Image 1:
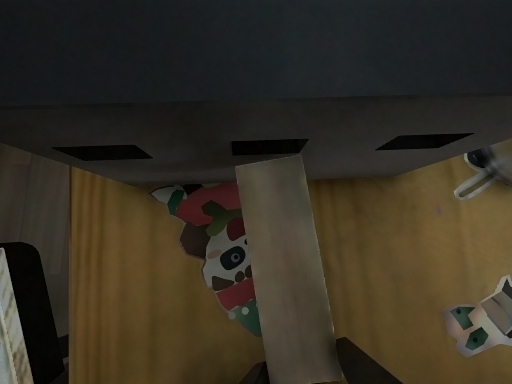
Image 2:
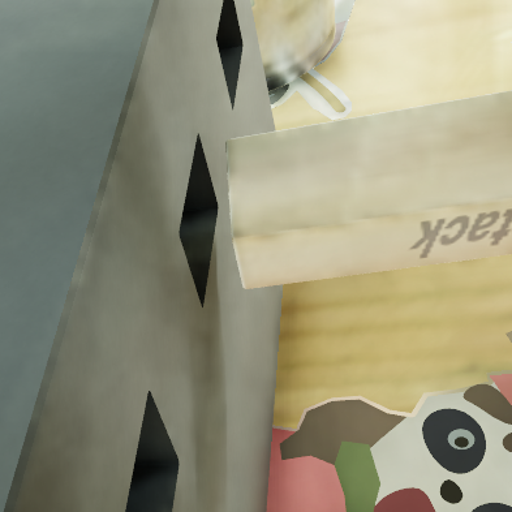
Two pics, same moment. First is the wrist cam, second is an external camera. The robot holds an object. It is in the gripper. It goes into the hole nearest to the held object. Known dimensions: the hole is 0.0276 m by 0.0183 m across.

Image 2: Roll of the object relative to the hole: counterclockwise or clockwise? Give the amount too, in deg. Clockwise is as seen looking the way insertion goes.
counterclockwise, 7 deg
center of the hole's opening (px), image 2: (200, 218)
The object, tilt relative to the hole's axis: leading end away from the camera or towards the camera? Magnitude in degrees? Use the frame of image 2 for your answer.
towards, 7 deg
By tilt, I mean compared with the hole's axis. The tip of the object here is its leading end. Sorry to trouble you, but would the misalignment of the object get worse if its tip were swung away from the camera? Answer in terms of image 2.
No
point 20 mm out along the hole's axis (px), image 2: (314, 206)
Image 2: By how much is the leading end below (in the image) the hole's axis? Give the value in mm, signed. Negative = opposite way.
-0.2
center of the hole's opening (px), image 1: (267, 147)
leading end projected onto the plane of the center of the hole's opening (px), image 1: (267, 147)
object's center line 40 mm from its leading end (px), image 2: (475, 177)
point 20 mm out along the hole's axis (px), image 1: (270, 200)
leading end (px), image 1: (268, 163)
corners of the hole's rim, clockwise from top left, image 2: (198, 130), (218, 206), (202, 309), (178, 233)
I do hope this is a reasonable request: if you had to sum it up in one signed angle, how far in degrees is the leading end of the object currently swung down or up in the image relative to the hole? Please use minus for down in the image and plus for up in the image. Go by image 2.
-3°
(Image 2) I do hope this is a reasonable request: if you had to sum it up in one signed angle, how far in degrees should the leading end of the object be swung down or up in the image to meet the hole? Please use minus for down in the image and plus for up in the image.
+3°
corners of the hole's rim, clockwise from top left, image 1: (228, 141), (309, 138), (298, 153), (232, 155)
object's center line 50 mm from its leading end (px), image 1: (292, 299)
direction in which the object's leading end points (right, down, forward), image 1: [-0.16, -0.98, 0.08]
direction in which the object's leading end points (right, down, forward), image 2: [-0.96, 0.13, 0.24]
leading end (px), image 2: (233, 213)
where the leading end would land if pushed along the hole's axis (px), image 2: (200, 217)
